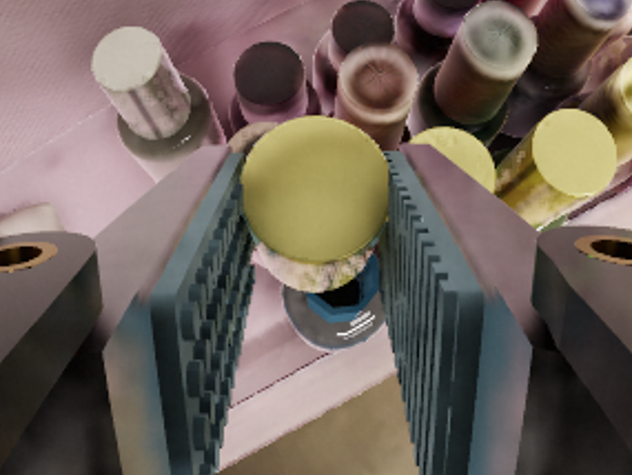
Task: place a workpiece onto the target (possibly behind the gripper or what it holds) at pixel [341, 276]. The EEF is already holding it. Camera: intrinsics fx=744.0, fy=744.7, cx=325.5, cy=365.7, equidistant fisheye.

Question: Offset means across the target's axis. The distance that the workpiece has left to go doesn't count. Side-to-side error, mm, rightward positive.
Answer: -5.4 mm

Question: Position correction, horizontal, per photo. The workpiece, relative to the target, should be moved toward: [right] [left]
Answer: Right

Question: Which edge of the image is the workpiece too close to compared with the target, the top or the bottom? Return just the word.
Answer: top

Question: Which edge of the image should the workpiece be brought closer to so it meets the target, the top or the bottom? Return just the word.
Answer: bottom

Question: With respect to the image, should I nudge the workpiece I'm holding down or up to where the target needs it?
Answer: down
